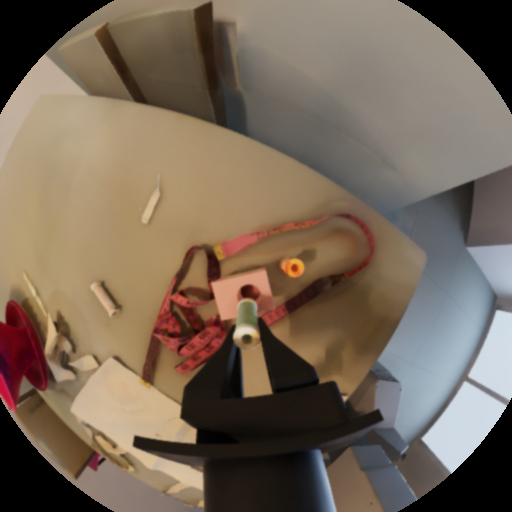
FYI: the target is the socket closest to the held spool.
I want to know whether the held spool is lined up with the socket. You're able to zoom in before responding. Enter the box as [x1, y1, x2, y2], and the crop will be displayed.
[190, 270, 290, 370]
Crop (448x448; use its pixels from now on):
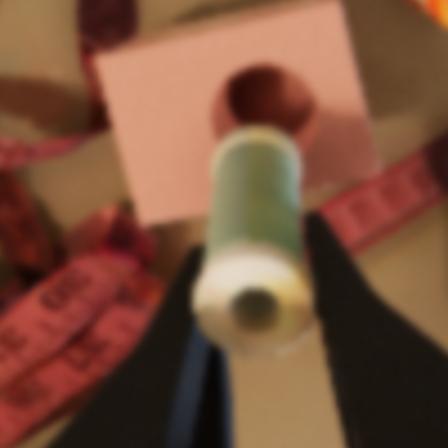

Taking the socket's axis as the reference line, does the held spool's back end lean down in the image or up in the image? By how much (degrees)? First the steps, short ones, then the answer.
Leading end at (256,164)
50 mm back along its center line: (254,288)
If it were straight, that would be at (234,242)
The difference has a component of 47.5 px down in the image
At about 6.14 px/mm, that's 47.5 / 6.14 = 7.7 mm
Its back end leans asin(7.7 / 50) = 9° that way, so its leading end points up in the image
So: 9° down

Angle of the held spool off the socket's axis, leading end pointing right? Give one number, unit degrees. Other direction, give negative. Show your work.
Leading end at (256,164)
50 mm back along its center line: (254,288)
If it were straight, that would be at (234,242)
The difference has a component of 19.8 px right
At about 6.65 px/mm, that's 19.8 / 6.65 = 3.0 mm
Its back end leans asin(3.0 / 50) = 3° that way, so its leading end points left
So: -3

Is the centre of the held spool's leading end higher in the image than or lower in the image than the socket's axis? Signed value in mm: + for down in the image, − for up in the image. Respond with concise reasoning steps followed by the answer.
Leading end at (256,164), socket at (264,117)
Gap along the axis ≈ 12.8 mm
Pushed straight in, it lands at (260,151)
Its miss has a component of 33.6 px down in the image
Scale that way ≈ 4.5 px/mm
Offset = 33.6 / 4.5 = 7.5 mm
So: 7.5
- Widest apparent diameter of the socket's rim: 108 px
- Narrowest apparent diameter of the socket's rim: 105 px
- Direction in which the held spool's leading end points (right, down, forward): [-0.03, -0.14, 0.99]
